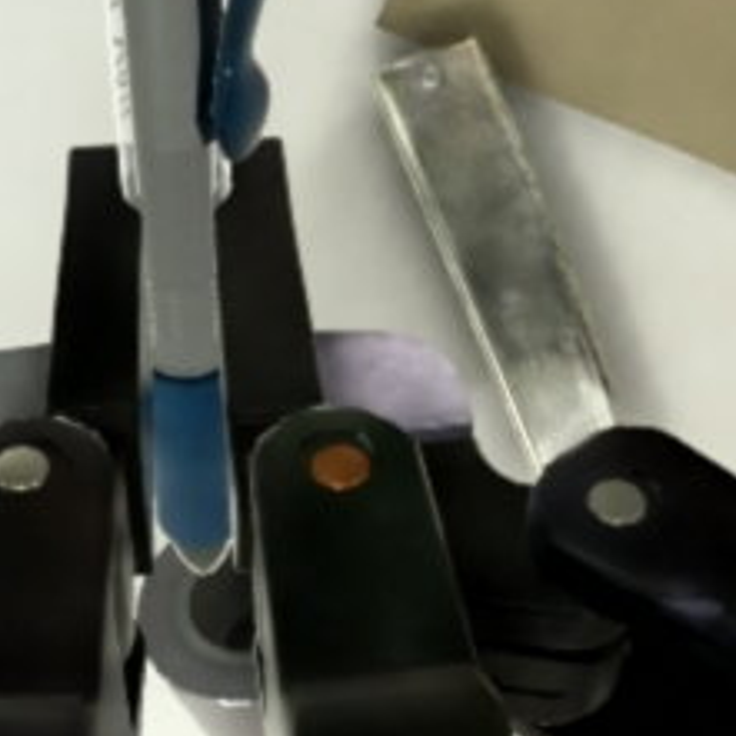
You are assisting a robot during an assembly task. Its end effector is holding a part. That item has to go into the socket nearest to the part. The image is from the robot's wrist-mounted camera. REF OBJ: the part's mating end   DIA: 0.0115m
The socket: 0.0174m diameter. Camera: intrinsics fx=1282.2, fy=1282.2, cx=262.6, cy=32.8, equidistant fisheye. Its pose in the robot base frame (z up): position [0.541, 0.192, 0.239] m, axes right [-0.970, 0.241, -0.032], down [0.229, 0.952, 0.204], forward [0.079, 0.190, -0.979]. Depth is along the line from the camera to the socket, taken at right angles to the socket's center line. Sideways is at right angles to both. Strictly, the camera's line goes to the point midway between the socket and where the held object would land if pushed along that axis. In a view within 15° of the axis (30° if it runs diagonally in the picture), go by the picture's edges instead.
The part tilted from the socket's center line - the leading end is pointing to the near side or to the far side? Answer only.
far side

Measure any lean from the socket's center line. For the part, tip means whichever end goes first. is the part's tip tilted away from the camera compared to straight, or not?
yes

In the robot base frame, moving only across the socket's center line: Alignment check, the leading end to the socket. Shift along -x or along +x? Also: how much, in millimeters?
4.1 mm -x

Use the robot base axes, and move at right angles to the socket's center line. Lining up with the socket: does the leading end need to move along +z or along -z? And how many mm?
2.2 mm +z

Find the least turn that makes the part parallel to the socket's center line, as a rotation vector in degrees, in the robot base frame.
[5, 6, 12]

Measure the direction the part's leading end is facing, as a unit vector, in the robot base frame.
[0.23, 0.84, -0.49]

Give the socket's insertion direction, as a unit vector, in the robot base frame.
[0.00, 0.91, -0.42]

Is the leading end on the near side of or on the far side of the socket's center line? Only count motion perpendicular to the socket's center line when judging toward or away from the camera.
far side

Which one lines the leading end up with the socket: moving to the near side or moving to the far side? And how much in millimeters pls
3.7 mm to the near side

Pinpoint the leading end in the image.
[203, 561]

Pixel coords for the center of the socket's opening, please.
[247, 597]

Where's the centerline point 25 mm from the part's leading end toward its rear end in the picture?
[198, 475]

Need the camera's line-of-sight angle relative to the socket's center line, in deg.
31

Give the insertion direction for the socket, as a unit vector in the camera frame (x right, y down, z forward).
[0.23, 0.78, 0.58]

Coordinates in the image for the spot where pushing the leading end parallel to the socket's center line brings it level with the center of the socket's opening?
[219, 588]

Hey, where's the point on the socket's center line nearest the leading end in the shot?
[233, 571]

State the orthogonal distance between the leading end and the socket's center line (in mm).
4.7
